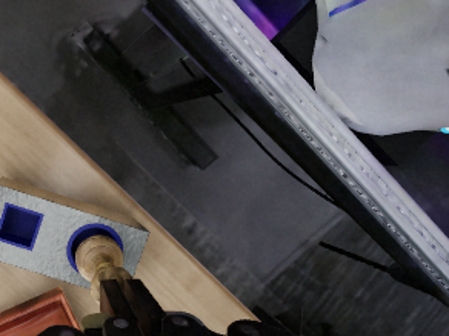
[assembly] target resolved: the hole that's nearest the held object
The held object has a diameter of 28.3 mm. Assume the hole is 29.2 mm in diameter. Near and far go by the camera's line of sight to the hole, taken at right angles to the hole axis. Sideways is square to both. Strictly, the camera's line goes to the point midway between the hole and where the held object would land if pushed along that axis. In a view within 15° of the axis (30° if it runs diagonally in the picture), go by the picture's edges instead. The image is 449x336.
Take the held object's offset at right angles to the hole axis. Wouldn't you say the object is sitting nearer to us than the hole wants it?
No
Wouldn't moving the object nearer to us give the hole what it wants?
Yes
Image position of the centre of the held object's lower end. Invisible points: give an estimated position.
[98, 257]
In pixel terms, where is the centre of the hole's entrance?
[94, 250]
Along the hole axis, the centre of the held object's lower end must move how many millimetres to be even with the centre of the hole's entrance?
Hard to tell at this size: probably 0 to 12 mm. A closer look would settle it.
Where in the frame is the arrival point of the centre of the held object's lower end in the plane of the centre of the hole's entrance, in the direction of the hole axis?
[97, 256]
